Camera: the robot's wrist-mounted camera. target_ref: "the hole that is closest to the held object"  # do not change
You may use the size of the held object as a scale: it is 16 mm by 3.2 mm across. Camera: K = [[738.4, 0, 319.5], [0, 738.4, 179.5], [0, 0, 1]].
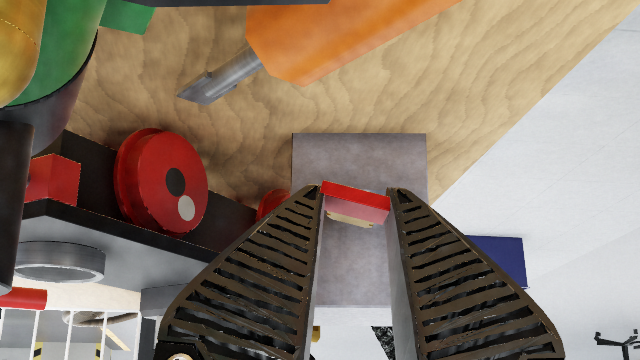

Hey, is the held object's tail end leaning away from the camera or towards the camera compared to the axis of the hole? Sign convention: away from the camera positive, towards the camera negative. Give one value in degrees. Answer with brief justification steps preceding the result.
If it were straight, the held object would be seen about 16° from end-on
It's seen about 11° from end-on
Its tail end leans 16 - 11 = 5° towards the camera, so its leading end points away from the camera
Final answer: -5
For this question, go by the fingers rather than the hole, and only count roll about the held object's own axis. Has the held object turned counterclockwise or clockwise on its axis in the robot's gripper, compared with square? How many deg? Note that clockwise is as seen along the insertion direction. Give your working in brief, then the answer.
Across its leading end, its midline runs from (329, 213) to (370, 224)
Square in the fingers, that would run from (328, 218) to (371, 220)
So it's rolled about 13° clockwise
Final answer: clockwise, 13°
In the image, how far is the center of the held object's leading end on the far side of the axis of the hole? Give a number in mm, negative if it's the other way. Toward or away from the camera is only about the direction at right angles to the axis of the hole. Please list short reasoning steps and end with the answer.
Leading end at (349, 219), hole at (355, 198)
Gap along the axis ≈ 9.7 mm
Pushed straight in, it lands at (349, 229)
Its miss has a component of 31.2 px towards the camera
Scale that way ≈ 3.55 px/mm
Offset = 31.2 / 3.55 = 8.8 mm
Final answer: -8.8
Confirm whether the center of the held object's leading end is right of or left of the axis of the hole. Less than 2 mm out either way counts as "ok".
ok
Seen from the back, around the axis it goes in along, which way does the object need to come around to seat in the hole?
Counterclockwise
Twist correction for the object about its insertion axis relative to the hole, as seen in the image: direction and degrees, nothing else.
counterclockwise 14°
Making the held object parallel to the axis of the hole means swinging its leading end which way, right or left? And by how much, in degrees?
right, 2°
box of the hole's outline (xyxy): [322, 189, 388, 207]
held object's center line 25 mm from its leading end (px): (355, 198)
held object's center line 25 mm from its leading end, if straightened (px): (352, 188)
